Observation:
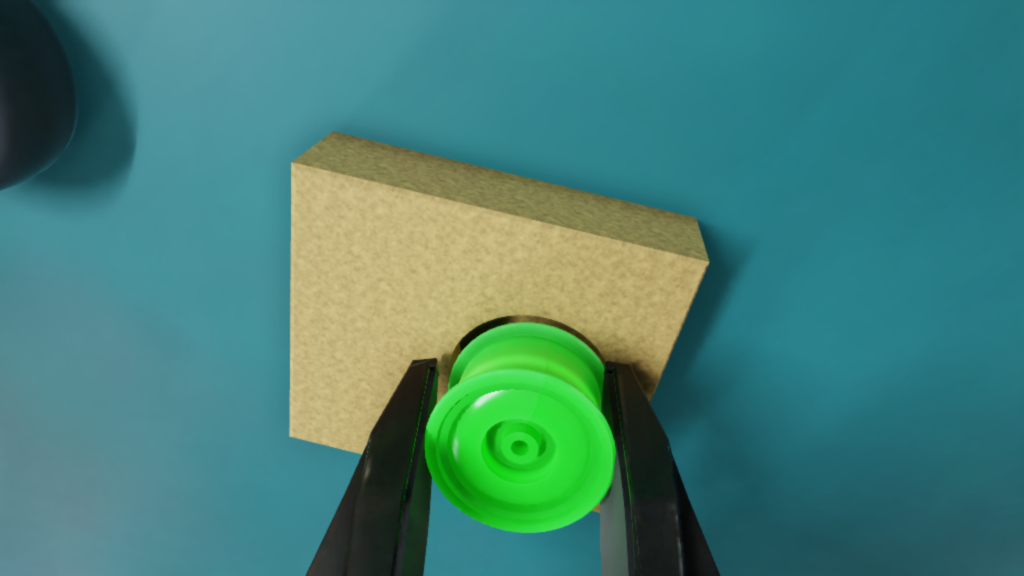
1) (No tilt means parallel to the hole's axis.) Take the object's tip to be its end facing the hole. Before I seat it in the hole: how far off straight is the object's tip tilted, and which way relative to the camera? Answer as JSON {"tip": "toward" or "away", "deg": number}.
{"tip": "away", "deg": 9.8}
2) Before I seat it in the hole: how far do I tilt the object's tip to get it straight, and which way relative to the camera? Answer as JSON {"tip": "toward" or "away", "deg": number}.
{"tip": "toward", "deg": 9.8}
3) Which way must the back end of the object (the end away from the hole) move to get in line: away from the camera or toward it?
Away from the camera
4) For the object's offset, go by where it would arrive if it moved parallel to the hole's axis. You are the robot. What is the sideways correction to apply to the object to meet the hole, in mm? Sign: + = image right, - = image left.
-0.7 mm
